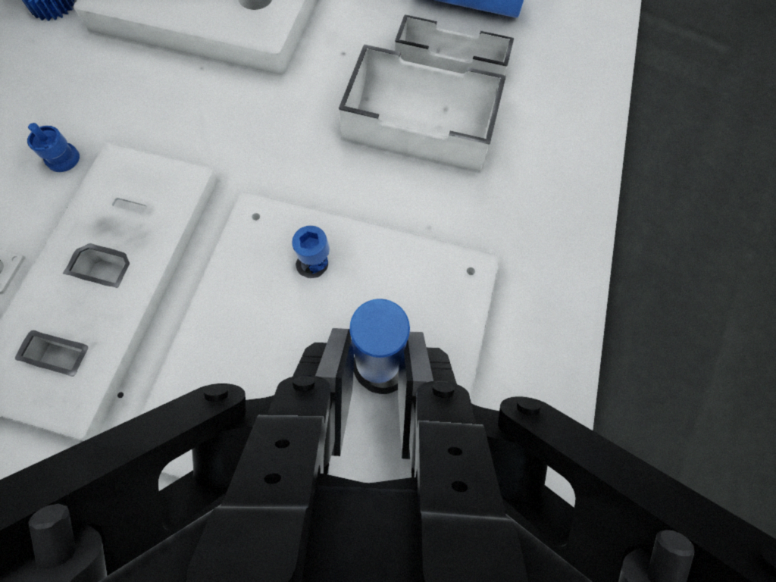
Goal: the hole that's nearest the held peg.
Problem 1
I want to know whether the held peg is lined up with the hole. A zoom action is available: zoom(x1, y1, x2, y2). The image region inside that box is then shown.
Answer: zoom(310, 300, 420, 410)
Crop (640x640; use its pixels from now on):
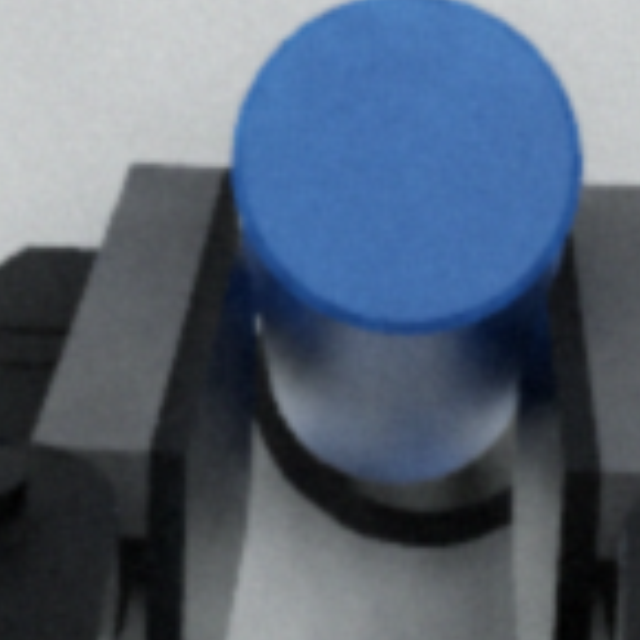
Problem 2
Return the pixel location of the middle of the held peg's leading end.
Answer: (397, 355)
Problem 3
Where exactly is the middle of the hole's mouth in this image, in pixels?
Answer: (428, 372)
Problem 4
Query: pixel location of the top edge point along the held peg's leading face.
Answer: (398, 228)
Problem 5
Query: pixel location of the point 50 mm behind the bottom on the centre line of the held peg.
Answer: (401, 157)
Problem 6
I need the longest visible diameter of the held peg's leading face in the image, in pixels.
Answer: 259 px
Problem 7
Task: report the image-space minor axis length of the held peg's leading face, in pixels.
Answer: 255 px
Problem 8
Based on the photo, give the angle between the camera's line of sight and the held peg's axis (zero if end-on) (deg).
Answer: 10.2 deg
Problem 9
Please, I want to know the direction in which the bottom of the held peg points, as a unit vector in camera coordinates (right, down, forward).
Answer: [-0.02, 0.31, 0.95]
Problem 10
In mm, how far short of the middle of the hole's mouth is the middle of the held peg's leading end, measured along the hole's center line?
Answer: Can't tell exactly when looking along the axis: probably 0 to 12 mm. A side view would settle it.
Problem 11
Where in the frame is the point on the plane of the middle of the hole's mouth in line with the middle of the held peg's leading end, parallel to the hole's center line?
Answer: (397, 367)
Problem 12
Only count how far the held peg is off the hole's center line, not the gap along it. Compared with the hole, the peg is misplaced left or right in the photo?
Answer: Left
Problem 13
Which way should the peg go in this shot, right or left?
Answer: It should go right.
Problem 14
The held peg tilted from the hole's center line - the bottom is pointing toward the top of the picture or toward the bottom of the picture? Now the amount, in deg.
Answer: up, 3.7 deg
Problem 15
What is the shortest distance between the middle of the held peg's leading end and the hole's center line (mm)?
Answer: 2.0 mm
